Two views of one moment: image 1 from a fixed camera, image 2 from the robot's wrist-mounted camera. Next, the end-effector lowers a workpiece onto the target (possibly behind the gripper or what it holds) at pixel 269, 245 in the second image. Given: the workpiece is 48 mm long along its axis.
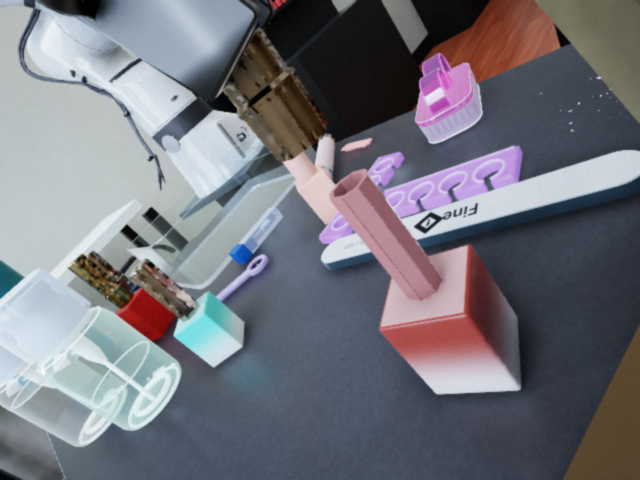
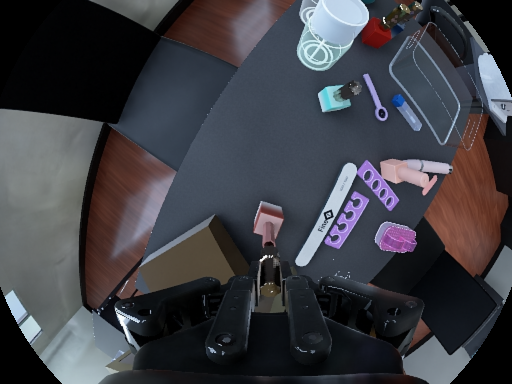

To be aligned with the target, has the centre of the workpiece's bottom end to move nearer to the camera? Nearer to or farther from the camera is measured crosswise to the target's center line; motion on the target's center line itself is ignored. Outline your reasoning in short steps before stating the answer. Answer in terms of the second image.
The second image: leading end at (269, 252), target at (269, 245)
The first image: leading end at (303, 142), target at (347, 184)
Let g be the gap along the axis, d the offset away from the second image's camera, and s the offset to the right in the second image
s ≈ 0.5 mm
In the second image it looks 6.6 mm out along the axis: 0.53 g + 0.85 d = 6.6
In the first image it looks 16.1 mm out along the axis: 0.94 g - 0.07 d + 0.35 s = 16.1
Solving: g = 16.7 mm, d = -2.7 mm
Answer: no
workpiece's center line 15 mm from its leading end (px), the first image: (268, 94)
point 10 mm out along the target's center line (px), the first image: (327, 157)
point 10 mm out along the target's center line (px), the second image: (269, 251)
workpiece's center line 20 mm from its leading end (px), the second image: (270, 266)
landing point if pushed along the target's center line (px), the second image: (269, 243)
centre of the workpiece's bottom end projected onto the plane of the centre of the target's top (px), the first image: (339, 189)
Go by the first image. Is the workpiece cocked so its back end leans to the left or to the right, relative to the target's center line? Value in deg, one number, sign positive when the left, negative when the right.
-1
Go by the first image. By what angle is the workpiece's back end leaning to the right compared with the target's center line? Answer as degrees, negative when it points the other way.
+1
